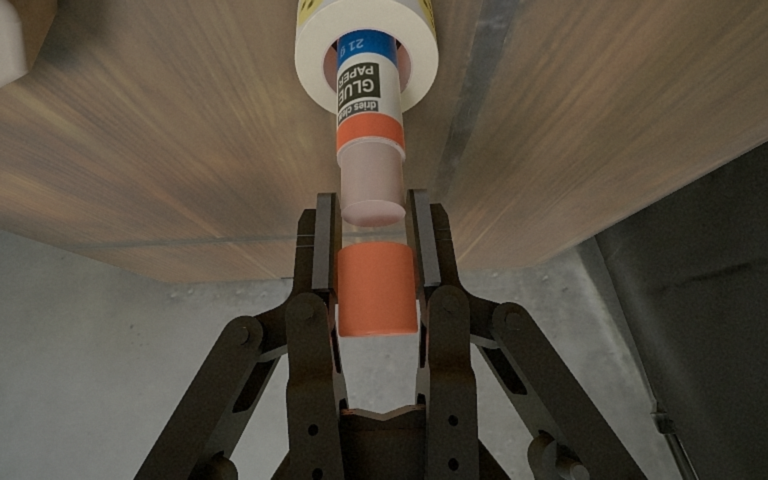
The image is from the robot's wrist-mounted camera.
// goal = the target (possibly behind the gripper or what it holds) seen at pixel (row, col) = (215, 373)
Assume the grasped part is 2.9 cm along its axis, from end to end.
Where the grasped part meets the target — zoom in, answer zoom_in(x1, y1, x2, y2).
zoom_in(290, 160, 520, 390)
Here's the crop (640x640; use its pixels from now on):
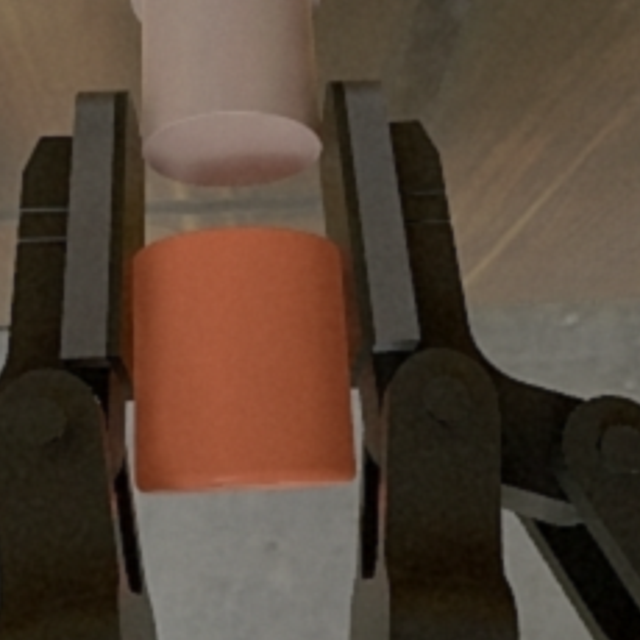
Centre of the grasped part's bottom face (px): [236, 259]
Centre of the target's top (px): [232, 154]
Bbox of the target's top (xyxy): [141, 112, 322, 188]
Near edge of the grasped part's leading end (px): [235, 226]
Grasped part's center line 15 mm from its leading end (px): [241, 374]
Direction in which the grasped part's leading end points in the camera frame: [-0.05, -0.94, 0.32]
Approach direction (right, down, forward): [-0.05, -0.94, 0.34]
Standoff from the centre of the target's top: 13.7 mm
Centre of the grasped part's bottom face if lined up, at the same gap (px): [236, 252]
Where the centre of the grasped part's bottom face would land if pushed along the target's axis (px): [233, 163]
